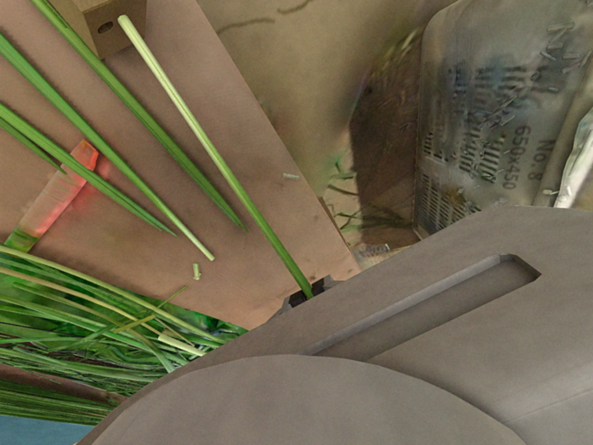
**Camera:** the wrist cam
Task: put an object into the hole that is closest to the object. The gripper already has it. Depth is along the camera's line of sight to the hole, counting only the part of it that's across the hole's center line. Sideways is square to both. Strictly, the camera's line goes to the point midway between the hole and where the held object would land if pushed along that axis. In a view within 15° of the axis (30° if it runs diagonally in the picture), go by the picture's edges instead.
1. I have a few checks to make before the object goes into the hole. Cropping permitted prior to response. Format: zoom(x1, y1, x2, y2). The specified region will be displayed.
zoom(70, 0, 190, 120)
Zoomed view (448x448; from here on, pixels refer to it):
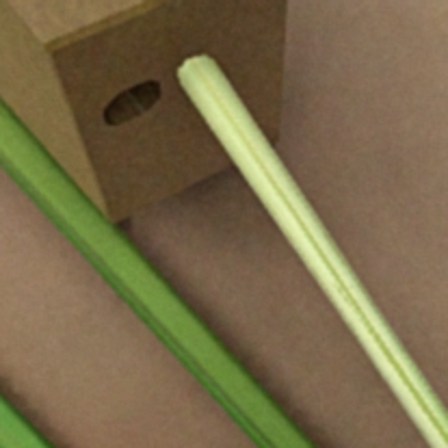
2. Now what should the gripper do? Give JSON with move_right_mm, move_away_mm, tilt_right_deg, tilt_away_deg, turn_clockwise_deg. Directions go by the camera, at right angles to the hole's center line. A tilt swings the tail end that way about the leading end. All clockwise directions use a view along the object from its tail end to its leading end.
{"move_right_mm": -8.5, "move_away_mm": 9.9, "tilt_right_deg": 4, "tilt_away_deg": 13, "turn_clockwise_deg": 0}
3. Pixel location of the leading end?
[190, 62]
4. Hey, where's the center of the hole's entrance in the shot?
[132, 103]
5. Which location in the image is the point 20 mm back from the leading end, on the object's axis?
[309, 238]
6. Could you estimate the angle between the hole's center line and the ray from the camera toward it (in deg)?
72
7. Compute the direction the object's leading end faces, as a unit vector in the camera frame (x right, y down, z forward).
[-0.50, -0.81, -0.31]
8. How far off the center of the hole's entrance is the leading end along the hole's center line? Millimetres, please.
2.8 mm
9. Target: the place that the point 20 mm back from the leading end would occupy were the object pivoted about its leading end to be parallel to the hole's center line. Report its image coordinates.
[327, 245]
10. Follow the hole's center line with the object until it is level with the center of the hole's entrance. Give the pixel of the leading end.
[168, 33]
